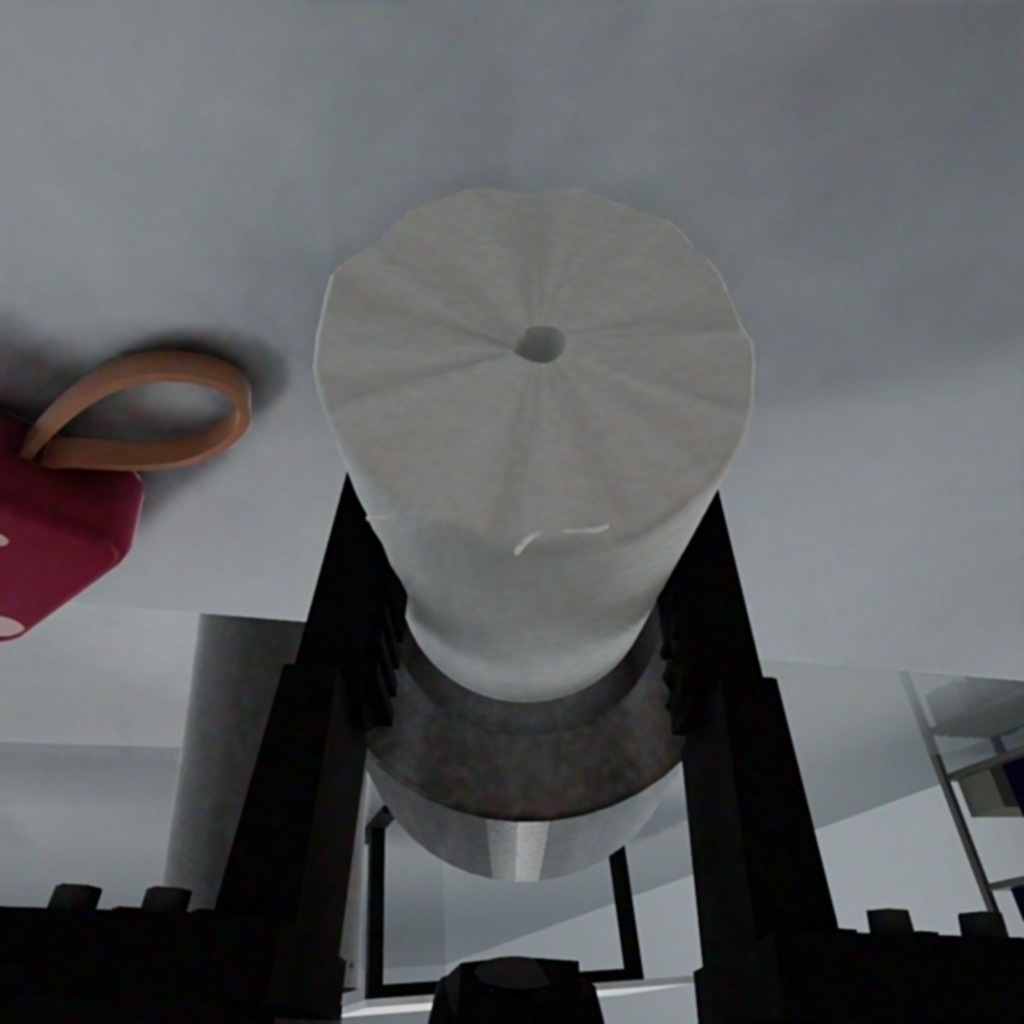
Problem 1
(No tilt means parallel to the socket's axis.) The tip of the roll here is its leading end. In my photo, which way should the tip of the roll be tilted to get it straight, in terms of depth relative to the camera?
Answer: Toward the camera
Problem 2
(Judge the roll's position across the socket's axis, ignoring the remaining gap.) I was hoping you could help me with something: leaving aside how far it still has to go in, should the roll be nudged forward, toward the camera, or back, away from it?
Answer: forward
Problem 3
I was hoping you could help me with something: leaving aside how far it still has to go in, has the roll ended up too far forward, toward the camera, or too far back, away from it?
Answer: back
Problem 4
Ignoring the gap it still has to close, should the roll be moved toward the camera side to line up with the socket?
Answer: Yes
